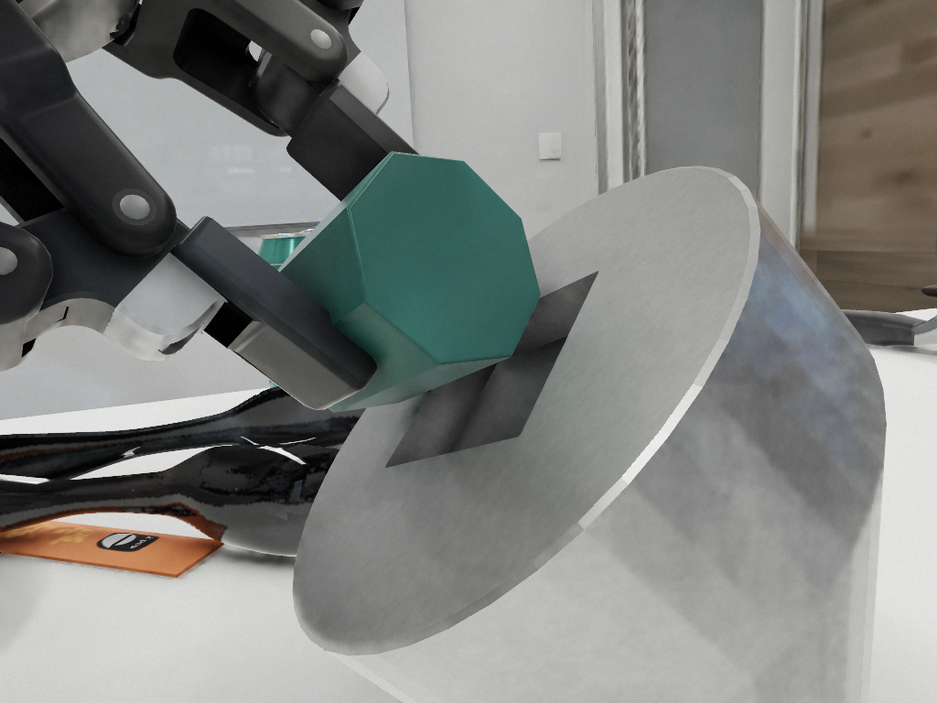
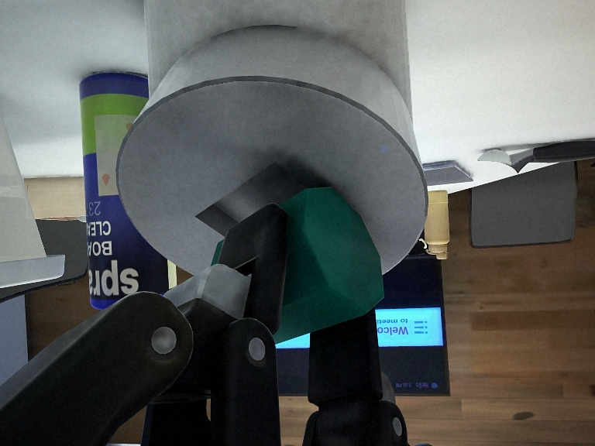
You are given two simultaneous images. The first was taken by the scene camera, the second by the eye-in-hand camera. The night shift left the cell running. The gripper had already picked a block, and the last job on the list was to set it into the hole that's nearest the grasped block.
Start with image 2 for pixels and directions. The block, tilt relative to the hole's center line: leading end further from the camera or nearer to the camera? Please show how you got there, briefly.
If it were straight, the block would be seen about 49° from end-on
It's seen about 47° from end-on
Its tail end leans 49 - 47 = 2° nearer to the camera, so its leading end points further from the camera
Answer: Further

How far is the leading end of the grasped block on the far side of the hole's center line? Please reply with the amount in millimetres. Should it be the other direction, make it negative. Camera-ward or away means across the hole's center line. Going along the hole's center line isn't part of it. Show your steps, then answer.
Image 2: leading end at (300,226), hole at (271,222)
Image 1: leading end at (463,353), hole at (487,373)
Let g be the gap along the axis, d the offset away from image 2's camera, and s the offset to the right in image 2
s ≈ 10.8 mm
In image 2 it looks -0.3 mm out along the axis: 0.75 g + 0.66 d - 0.04 s = -0.3
In image 1 it looks 0.4 mm across the axis (down is positive): -0.98 d - 0.21 s = 0.4
Solving: g = 2.6 mm, d = -2.7 mm
Answer: -2.7

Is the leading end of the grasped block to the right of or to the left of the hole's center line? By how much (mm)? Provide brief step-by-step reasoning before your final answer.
Leading end at (300,226), hole at (271,222)
Gap along the axis ≈ 2.5 mm
Pushed straight in, it lands at (301,221)
Its miss has a component of 29.6 px to the right
Scale that way ≈ 2.74 px/mm
Offset = 29.6 / 2.74 = 10.8 mm
Answer: 10.8 mm right

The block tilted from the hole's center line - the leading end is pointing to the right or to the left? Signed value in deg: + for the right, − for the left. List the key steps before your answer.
Leading end at (300,226)
30 mm back along its center line: (292,298)
If it were straight, that would be at (294,300)
The difference has a component of 1.5 px to the left
At about 3.31 px/mm, that's 1.5 / 3.31 = 0.5 mm
Its tail end leans asin(0.5 / 30) = 1° that way, so its leading end points to the right
Answer: 1

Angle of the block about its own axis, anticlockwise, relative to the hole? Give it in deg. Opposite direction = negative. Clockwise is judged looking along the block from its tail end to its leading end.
1

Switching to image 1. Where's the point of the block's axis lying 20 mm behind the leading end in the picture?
(391,290)

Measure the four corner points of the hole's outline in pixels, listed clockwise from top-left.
(466,332), (599,270), (519,436), (384,468)

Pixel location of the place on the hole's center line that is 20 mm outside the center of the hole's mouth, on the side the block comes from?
(412,302)

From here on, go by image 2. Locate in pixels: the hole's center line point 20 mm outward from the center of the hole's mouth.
(263,266)

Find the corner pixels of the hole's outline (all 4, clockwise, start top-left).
(194,216), (275,161), (348,227), (268,266)

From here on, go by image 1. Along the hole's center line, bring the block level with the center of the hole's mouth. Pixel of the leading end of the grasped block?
(472,361)
